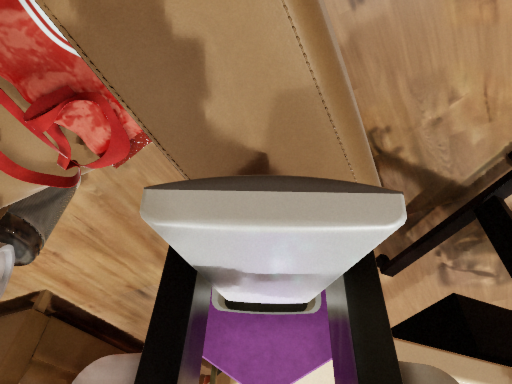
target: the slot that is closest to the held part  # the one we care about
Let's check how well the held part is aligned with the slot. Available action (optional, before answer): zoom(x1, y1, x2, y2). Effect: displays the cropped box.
zoom(150, 180, 330, 360)
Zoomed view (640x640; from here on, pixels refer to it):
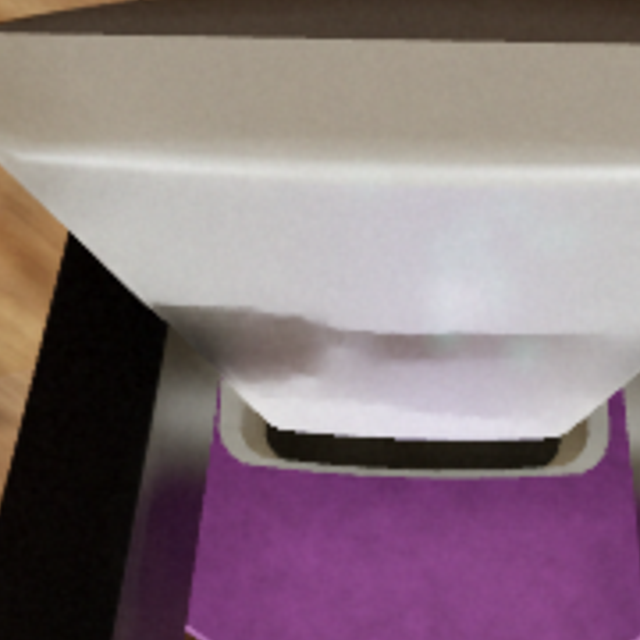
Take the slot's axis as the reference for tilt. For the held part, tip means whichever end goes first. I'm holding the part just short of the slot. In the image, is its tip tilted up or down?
Down
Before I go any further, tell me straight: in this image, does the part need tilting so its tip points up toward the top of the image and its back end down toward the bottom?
Yes
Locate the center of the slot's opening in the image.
[413, 408]
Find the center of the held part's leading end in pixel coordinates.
[417, 401]
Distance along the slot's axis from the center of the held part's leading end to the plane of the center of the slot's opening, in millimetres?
Hard to tell from nearly end-on: roughly 0 to 9 mm. A look from the side would settle it.
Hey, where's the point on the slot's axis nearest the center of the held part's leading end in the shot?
[413, 404]
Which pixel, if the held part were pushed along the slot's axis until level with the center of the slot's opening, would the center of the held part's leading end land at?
[417, 404]
